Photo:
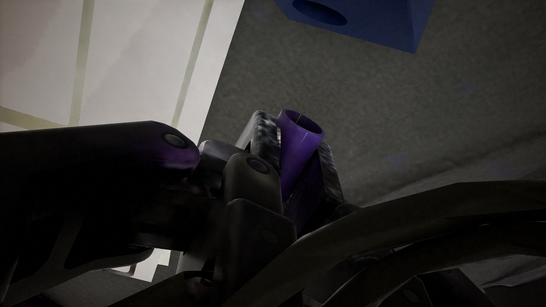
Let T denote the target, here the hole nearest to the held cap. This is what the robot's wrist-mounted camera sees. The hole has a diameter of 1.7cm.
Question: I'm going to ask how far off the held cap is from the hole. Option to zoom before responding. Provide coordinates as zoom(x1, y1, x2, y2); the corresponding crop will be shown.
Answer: zoom(220, 0, 480, 260)
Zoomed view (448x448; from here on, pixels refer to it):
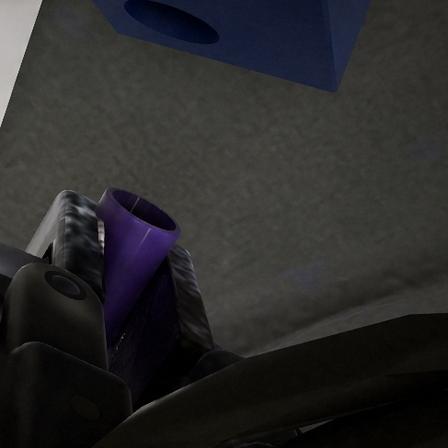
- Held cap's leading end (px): (144, 209)
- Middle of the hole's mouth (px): (171, 22)
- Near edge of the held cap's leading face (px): (139, 220)
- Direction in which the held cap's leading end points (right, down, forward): [0.47, -0.81, -0.34]
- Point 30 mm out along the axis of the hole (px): (108, 190)
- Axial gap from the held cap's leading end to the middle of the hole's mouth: 31.0 mm
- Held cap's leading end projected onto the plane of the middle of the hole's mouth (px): (210, 34)
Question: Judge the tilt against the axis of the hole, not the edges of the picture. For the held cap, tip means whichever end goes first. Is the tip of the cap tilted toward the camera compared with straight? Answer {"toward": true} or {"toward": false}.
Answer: {"toward": true}
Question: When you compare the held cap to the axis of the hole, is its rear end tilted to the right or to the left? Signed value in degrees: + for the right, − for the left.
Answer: -9
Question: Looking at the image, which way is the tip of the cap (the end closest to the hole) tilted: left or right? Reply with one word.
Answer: right
